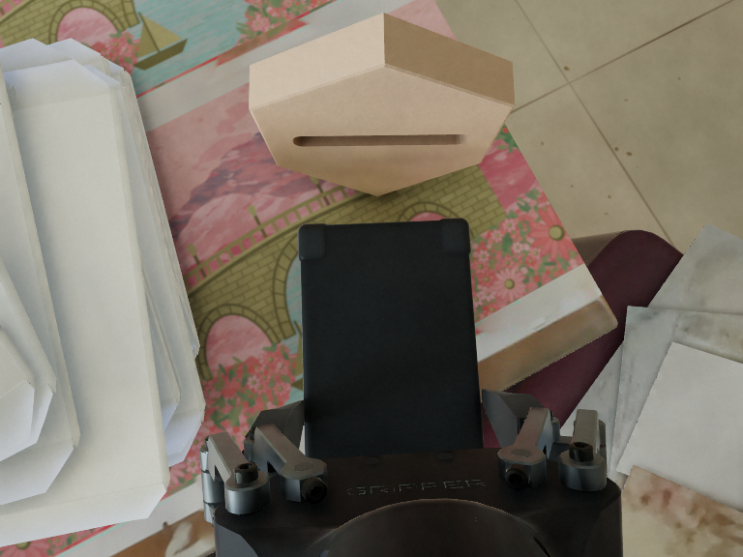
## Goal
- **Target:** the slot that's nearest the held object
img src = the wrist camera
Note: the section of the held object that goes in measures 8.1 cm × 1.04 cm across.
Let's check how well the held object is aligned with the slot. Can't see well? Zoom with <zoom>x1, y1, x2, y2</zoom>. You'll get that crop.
<zoom>140, 60, 600, 520</zoom>
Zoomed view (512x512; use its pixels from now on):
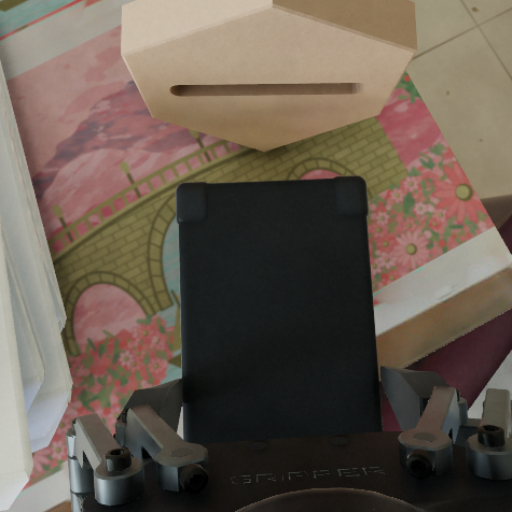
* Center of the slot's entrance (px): (267, 89)
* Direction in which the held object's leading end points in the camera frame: [-0.05, -0.99, 0.15]
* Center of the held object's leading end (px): (270, 179)
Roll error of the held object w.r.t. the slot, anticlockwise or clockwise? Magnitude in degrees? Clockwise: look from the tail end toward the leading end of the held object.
0 deg
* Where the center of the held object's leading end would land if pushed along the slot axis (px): (268, 97)
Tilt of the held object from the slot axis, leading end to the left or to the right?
Left
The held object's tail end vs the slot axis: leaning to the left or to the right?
Right
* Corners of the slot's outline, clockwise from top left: (167, 85), (367, 82), (362, 94), (172, 96)
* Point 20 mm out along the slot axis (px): (268, 135)
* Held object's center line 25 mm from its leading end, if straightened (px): (271, 237)
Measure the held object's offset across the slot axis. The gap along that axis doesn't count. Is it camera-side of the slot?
No.
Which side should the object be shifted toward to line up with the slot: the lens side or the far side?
the lens side
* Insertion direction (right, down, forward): [-0.02, -0.99, 0.15]
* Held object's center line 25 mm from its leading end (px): (273, 237)
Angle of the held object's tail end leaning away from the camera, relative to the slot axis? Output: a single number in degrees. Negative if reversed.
0
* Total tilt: 2 deg
